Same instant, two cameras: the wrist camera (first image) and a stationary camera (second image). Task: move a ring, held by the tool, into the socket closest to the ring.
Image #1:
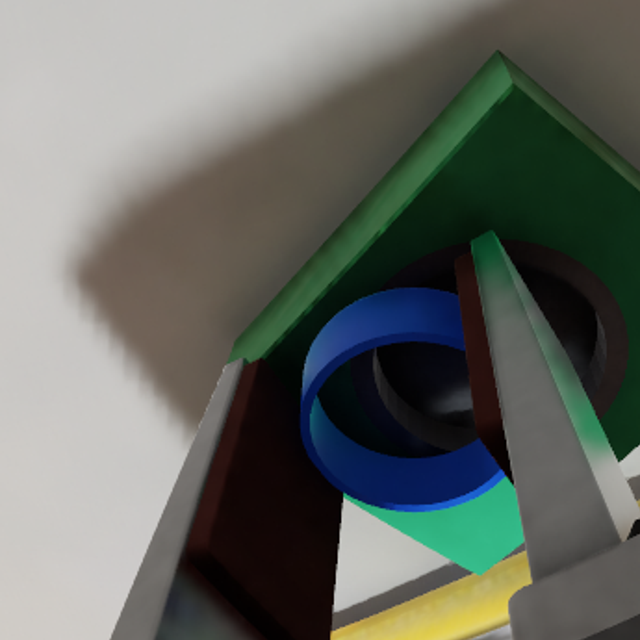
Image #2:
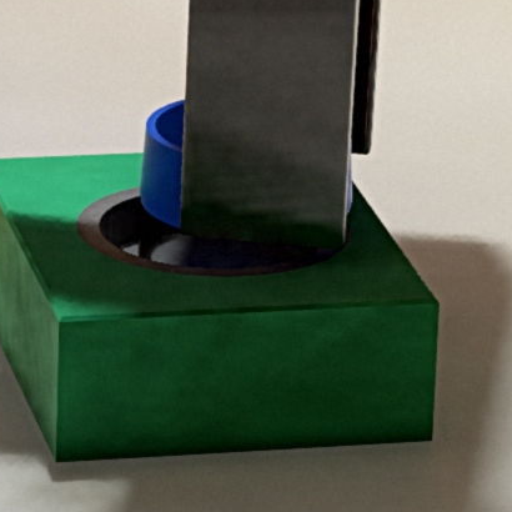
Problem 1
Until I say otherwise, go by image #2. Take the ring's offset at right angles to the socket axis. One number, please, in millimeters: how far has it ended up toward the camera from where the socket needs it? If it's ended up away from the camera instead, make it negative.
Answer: -10.8 mm

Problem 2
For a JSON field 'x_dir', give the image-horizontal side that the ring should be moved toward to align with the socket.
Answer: left
